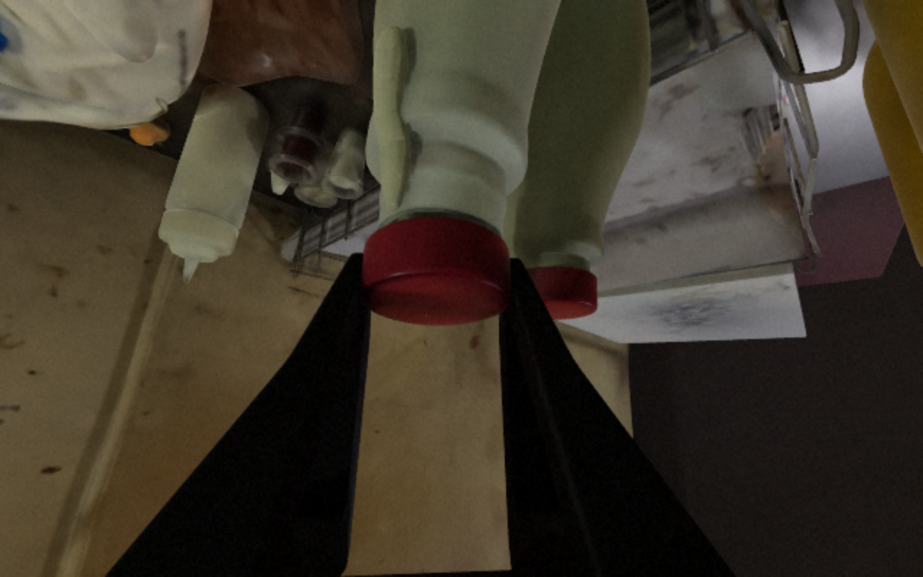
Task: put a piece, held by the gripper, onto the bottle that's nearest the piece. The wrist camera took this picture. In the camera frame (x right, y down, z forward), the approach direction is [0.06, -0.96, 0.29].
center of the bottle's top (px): x=438, y=239
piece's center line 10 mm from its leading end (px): x=436, y=292
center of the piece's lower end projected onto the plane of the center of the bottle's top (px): x=438, y=242
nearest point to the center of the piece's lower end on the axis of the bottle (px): x=436, y=255

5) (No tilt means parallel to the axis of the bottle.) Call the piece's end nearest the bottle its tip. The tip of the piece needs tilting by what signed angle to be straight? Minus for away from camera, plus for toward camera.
+7°
